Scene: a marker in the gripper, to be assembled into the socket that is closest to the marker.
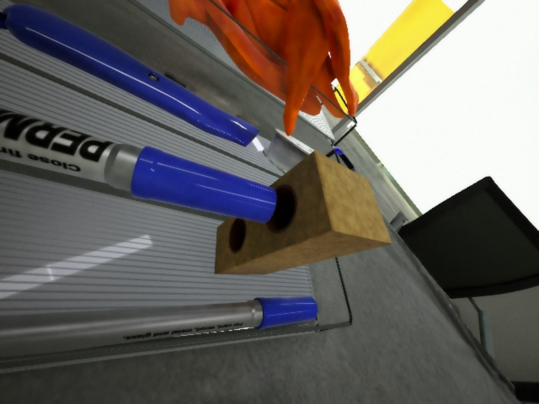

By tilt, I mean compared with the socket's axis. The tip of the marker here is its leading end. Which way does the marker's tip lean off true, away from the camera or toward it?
Toward

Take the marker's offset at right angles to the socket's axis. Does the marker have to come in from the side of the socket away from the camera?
Yes
